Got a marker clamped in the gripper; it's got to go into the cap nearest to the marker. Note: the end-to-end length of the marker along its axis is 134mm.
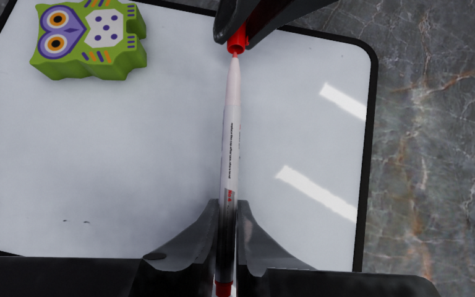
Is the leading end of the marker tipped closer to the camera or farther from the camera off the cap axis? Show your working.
Leading end at (235, 52)
50 mm back along its center line: (231, 137)
If it were straight, that would be at (232, 135)
The difference has a component of 3.3 px farther from the camera
At about 0.5 px/mm, that's 3.3 / 0.5 = 6.6 mm
Its rear end leans asin(6.6 / 50) = 8° that way, so its leading end points closer to the camera
Answer: closer

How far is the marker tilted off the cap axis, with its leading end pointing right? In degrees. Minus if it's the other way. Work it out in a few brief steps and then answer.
Leading end at (235, 52)
50 mm back along its center line: (231, 137)
If it were straight, that would be at (232, 135)
The difference has a component of 1.8 px left
At about 1.83 px/mm, that's 1.8 / 1.83 = 1.0 mm
Its rear end leans asin(1.0 / 50) = 1° that way, so its leading end points right
Answer: 1

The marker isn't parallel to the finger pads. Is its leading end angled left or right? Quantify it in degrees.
1° right

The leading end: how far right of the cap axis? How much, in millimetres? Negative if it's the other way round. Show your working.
Leading end at (235, 52), cap at (235, 49)
Gap along the axis ≈ 1.6 mm
Pushed straight in, it lands at (235, 49)
Its miss has a component of 0.6 px left
Scale that way ≈ 1.72 px/mm
Offset = 0.6 / 1.72 = 0.3 mm
Answer: -0.3

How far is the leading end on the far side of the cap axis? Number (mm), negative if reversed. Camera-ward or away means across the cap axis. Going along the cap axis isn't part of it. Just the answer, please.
0.1
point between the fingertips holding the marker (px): (228, 199)
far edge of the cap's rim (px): (235, 54)
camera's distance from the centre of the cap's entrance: 15.5 cm
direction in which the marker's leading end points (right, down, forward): [0.05, -0.99, 0.10]
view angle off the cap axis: 55°
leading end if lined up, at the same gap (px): (235, 51)
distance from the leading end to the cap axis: 0.3 mm
